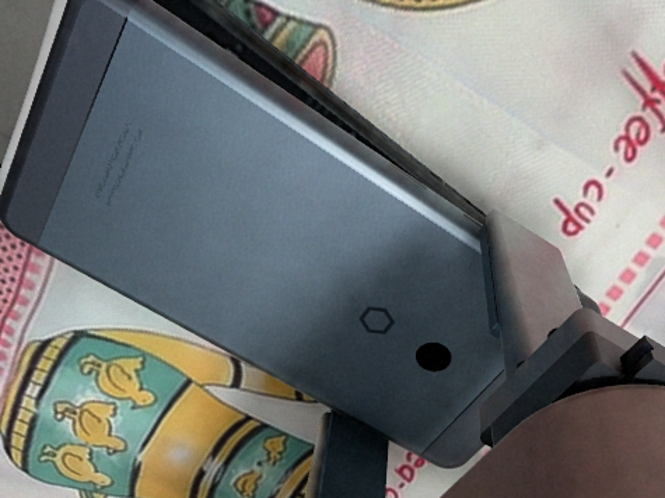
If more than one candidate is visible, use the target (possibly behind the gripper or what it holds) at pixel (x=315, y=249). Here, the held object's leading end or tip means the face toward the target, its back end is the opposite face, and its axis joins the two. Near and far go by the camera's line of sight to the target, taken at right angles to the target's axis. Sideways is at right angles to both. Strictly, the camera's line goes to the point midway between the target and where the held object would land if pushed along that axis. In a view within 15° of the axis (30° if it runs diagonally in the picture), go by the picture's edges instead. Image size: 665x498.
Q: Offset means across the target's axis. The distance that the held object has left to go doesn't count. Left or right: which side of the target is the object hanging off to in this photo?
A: right

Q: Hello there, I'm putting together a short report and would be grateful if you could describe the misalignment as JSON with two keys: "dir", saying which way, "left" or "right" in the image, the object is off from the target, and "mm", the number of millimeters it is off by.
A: {"dir": "right", "mm": 1}

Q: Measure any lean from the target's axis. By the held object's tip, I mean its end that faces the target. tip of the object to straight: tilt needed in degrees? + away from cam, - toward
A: +5°

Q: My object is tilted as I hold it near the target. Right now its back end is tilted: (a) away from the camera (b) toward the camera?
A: a

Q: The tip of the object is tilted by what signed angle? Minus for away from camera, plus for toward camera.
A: +5°

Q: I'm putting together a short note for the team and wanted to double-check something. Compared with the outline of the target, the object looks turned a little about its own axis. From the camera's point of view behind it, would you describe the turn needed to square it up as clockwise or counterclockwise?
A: Clockwise

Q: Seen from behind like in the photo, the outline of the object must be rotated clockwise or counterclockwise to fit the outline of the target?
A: clockwise

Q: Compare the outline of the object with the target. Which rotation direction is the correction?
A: Clockwise
